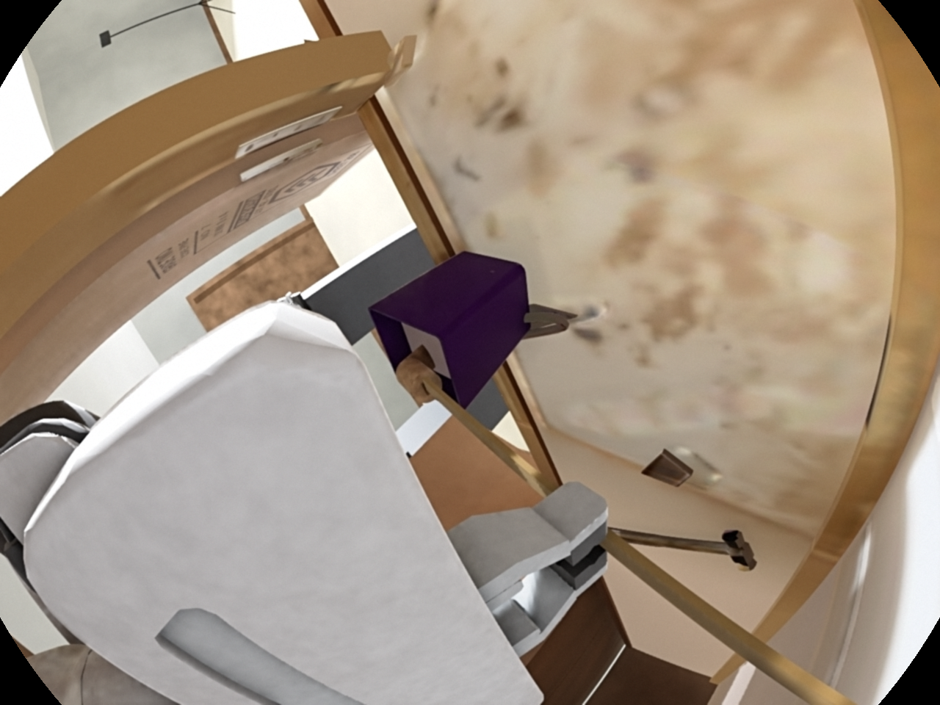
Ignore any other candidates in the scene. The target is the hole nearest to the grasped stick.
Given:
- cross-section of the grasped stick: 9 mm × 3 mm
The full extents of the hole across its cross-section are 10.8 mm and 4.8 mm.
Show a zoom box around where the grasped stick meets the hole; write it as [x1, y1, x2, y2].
[370, 330, 470, 430]
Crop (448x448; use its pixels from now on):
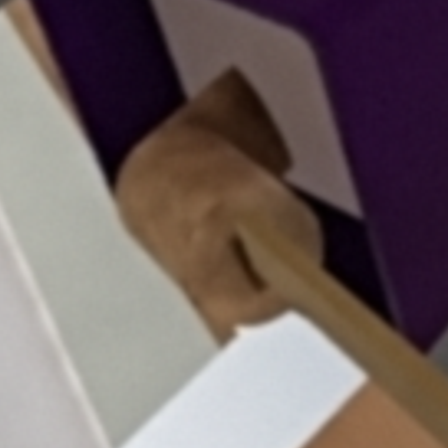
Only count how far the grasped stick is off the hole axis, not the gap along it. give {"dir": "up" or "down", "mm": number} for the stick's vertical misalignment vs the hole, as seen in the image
{"dir": "up", "mm": 8.1}
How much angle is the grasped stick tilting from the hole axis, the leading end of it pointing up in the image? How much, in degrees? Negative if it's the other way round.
1
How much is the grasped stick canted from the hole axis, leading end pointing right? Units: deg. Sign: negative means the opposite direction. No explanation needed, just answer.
0
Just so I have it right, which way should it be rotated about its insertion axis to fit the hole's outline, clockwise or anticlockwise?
Anticlockwise
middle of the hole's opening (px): [254, 258]
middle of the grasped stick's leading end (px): [252, 239]
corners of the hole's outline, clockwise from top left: [225, 240], [251, 222], [283, 276], [257, 294]
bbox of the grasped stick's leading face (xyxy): [233, 208, 272, 269]
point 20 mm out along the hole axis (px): [307, 305]
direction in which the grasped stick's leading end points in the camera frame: [-0.47, -0.26, 0.84]
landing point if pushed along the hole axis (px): [223, 213]
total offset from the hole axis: 9.4 mm
